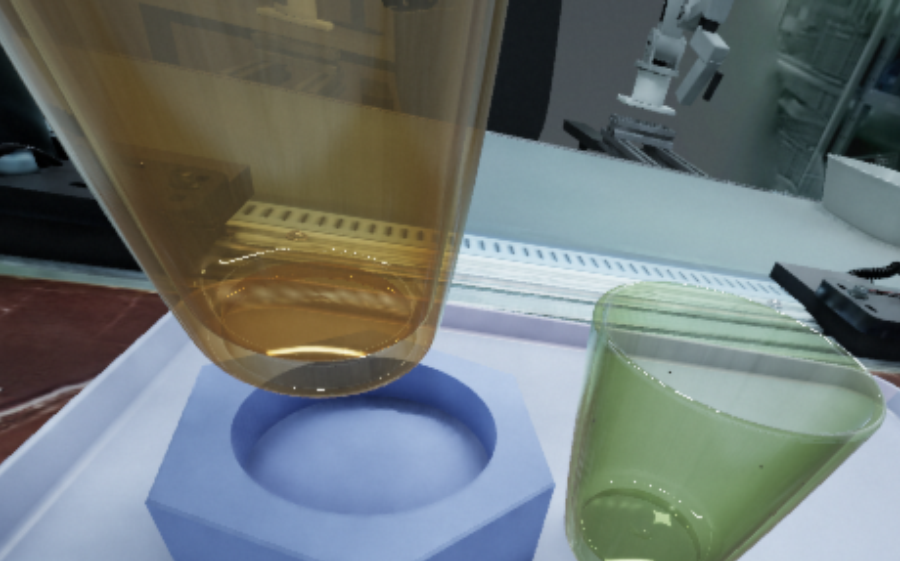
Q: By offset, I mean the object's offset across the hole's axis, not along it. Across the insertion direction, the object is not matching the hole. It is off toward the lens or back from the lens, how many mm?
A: Back from the lens, 24 mm.
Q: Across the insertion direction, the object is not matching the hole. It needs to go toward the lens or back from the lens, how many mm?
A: Toward the lens, 24 mm.
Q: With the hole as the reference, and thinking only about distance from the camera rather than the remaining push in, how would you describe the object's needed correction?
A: Closer to the camera
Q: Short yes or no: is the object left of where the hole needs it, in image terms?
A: Yes
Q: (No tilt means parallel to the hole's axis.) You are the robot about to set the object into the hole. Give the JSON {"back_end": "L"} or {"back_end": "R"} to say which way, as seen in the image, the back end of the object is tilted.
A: {"back_end": "L"}
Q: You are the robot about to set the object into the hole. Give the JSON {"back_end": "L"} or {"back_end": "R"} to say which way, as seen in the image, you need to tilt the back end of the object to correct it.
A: {"back_end": "R"}
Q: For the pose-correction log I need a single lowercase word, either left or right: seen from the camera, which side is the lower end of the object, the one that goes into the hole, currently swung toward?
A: right
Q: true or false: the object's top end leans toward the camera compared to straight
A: true
